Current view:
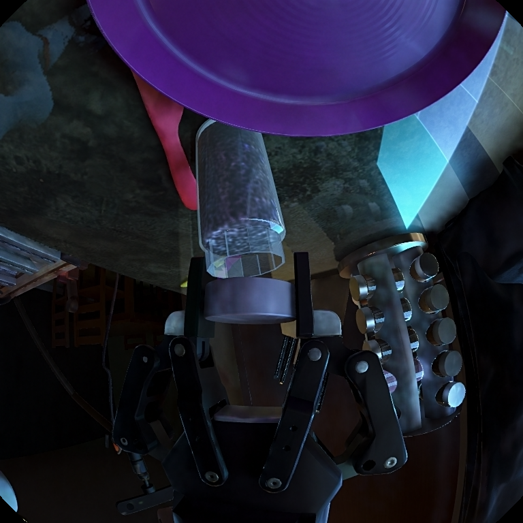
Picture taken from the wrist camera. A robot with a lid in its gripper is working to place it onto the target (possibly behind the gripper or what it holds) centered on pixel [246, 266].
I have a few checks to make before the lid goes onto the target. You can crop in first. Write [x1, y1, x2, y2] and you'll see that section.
[180, 200, 330, 350]
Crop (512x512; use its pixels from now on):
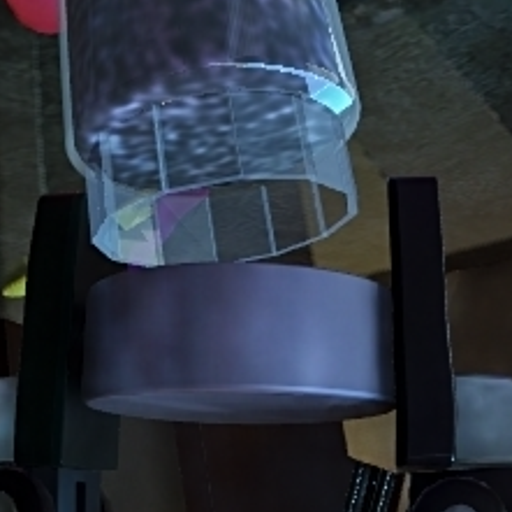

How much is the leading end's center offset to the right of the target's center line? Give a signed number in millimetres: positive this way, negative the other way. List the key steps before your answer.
Leading end at [242, 303], target at [227, 227]
Gap along the axis ≈ 9.6 mm
Pushed straight on, it lands at [231, 238]
Its miss has a component of 2.5 px to the right
Scale that way ≈ 7.17 px/mm
Offset = 2.5 / 7.17 = 0.3 mm
Answer: 0.3

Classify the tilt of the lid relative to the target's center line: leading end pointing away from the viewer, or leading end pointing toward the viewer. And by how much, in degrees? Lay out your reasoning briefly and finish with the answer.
If it were straight, the lid would be seen about 77° from end-on
It's seen about 77° from end-on
Its back end leans 77 - 77 = 0°
Answer: 0 degrees

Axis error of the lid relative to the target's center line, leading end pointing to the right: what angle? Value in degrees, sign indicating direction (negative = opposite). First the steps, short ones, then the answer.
Leading end at [242, 303]
10 mm back along its center line: [240, 374]
If it were straight, that would be at [253, 374]
The difference has a component of 12.4 px to the left
At about 7.34 px/mm, that's 12.4 / 7.34 = 1.7 mm
Its back end leans asin(1.7 / 10) = 10° that way, so its leading end points to the right
Answer: 10

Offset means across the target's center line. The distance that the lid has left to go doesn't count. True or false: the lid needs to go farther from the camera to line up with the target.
False

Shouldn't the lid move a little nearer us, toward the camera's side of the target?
Yes

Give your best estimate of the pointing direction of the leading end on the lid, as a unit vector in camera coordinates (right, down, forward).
[0.01, -0.94, 0.34]

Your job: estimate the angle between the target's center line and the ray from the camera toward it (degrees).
72 degrees

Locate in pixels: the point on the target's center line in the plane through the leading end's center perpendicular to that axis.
[238, 295]

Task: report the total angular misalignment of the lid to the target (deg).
10 degrees
